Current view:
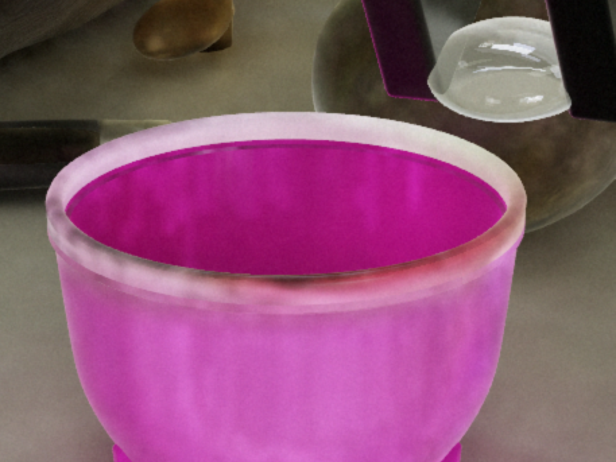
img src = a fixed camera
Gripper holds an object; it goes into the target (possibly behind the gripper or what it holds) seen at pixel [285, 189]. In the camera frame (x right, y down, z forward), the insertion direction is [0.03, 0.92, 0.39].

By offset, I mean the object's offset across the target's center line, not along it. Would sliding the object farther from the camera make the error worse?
No
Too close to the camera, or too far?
Too close.
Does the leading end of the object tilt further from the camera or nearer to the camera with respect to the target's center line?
further
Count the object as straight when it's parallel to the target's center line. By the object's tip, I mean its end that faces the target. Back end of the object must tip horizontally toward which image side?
Right
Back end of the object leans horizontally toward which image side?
Left
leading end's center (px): (511, 95)
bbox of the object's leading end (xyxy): [431, 61, 591, 130]
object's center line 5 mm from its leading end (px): (510, 56)
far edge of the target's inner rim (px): (291, 115)
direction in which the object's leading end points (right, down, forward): [0.07, 0.87, 0.49]
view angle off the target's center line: 69.4°
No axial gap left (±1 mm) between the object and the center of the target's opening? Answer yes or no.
no
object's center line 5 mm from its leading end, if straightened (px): (512, 54)
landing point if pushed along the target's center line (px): (508, 213)
